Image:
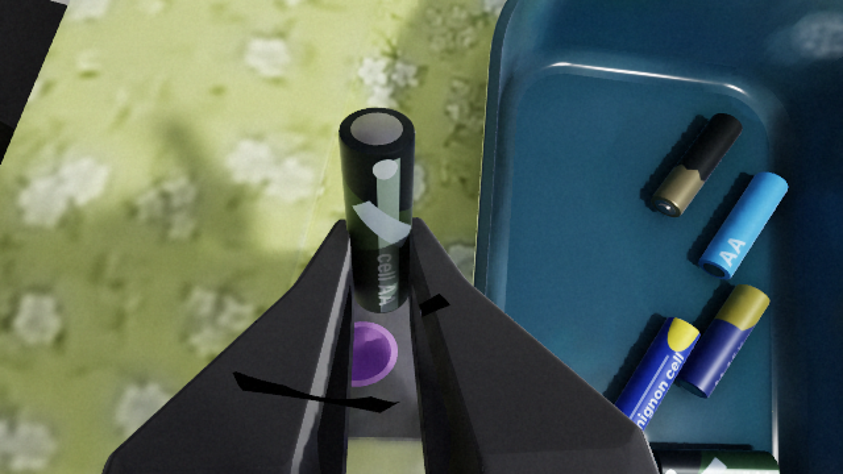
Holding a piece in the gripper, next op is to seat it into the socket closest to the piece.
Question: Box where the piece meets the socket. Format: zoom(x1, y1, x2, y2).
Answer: zoom(130, 60, 520, 450)
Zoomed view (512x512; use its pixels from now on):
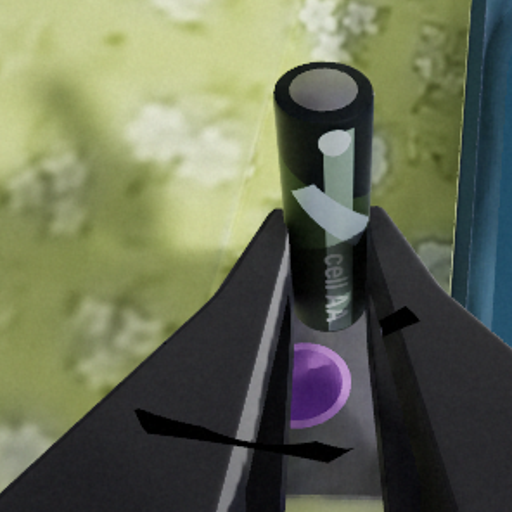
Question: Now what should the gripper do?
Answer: Tilt the piece's back end 4° away from the camera, pivoting on its leading end. Move the piece 6.9 mm left and 5.2 mm toward the camera. Then push it straight in.
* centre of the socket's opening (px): (300, 383)
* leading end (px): (329, 307)
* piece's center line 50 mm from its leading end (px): (323, 91)
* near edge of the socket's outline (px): (304, 420)
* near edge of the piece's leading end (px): (332, 335)
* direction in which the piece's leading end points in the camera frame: [-0.04, 0.66, 0.75]
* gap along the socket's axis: 16.0 mm
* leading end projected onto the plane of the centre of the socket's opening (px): (333, 357)
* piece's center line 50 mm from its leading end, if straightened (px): (312, 77)
